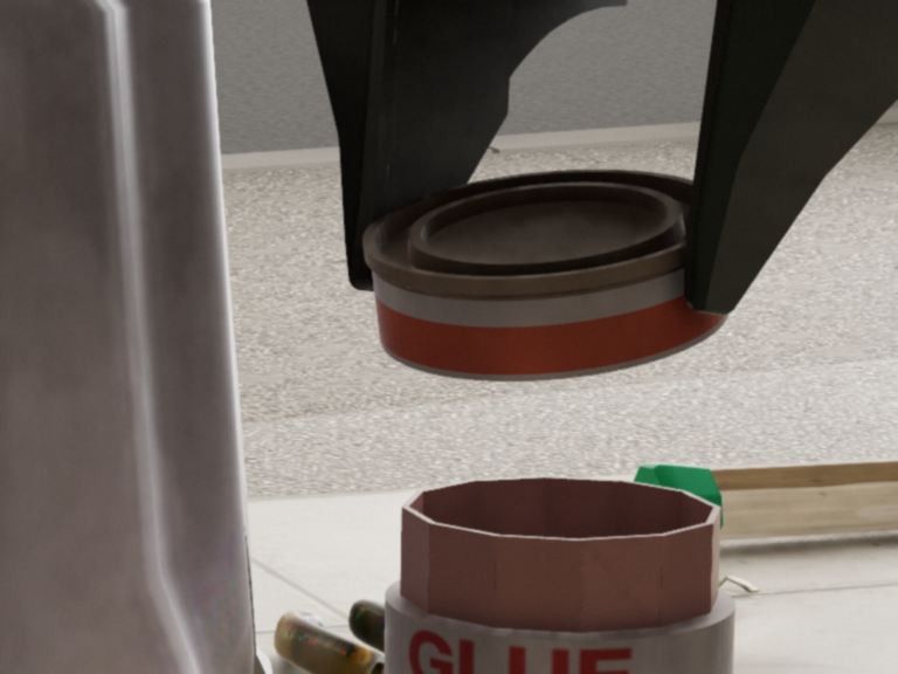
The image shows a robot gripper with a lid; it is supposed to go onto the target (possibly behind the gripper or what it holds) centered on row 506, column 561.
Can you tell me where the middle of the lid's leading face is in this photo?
(554, 321)

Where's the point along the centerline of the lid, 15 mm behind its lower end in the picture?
(546, 246)

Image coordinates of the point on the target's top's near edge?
(561, 539)

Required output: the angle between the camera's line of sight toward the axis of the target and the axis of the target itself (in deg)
79

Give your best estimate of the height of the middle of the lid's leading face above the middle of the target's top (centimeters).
3.5

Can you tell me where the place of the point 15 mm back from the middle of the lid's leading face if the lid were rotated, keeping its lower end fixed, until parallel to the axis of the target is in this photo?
(555, 243)

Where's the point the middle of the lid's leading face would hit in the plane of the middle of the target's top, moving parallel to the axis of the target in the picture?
(549, 499)

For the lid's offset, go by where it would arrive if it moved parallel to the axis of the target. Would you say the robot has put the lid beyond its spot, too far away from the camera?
Yes

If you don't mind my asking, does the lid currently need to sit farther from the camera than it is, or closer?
closer

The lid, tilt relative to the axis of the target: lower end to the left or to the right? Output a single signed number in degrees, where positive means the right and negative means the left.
7

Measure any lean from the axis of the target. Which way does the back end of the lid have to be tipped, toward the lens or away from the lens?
Away from the lens

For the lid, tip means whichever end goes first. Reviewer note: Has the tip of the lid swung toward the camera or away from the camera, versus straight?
The tip has swung 10° away from the camera.

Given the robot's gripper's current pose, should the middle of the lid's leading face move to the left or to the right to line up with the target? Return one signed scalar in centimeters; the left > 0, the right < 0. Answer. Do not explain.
-0.2
